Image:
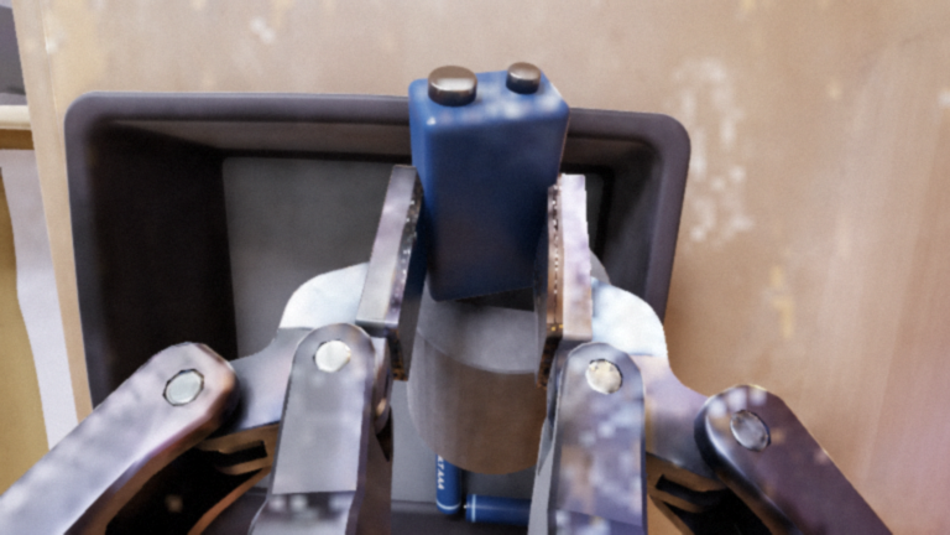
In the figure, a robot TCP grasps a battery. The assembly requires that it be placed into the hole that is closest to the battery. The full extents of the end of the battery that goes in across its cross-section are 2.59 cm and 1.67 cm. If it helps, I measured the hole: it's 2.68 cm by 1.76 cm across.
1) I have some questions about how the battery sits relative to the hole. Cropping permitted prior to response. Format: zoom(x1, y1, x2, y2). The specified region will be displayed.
zoom(290, 30, 690, 430)
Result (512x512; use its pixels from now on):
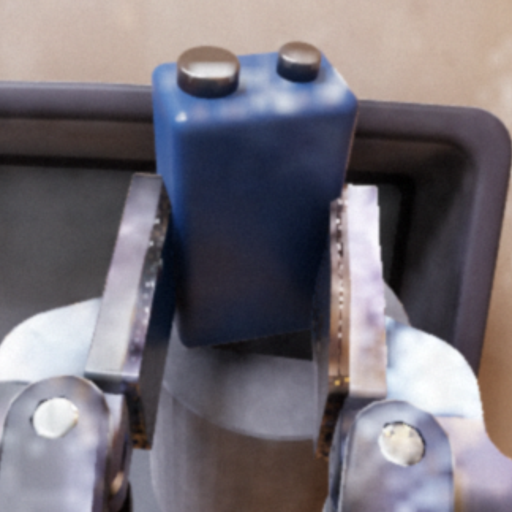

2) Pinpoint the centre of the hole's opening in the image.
(278, 321)

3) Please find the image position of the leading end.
(237, 311)

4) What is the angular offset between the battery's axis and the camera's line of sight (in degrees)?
43 degrees

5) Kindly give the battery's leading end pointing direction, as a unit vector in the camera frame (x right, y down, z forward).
[-0.04, 0.69, 0.73]

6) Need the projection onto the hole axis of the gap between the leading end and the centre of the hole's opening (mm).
4.5 mm

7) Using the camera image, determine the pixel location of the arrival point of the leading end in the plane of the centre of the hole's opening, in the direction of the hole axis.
(236, 327)

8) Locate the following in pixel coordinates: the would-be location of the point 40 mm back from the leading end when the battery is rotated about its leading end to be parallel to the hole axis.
(253, 116)

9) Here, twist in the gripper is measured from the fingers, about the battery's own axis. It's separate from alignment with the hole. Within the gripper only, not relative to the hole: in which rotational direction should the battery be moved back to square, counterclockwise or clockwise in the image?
Clockwise

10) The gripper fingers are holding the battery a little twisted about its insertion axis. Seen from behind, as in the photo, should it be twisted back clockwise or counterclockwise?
Clockwise

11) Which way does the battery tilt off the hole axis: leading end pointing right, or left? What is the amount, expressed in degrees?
Right, 1 degree

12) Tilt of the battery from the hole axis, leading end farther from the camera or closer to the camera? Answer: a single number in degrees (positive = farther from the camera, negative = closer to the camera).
1

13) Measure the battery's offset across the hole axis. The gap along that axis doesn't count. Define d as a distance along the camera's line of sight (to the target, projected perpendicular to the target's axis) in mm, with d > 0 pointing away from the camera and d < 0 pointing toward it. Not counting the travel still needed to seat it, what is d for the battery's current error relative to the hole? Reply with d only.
-2.8

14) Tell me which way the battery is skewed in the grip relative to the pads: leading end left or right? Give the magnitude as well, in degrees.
Left, 1 degree

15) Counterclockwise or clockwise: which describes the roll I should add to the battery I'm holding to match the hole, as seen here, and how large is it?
Clockwise, 20°.

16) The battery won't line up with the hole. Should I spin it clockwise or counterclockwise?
Spin it 20° clockwise.
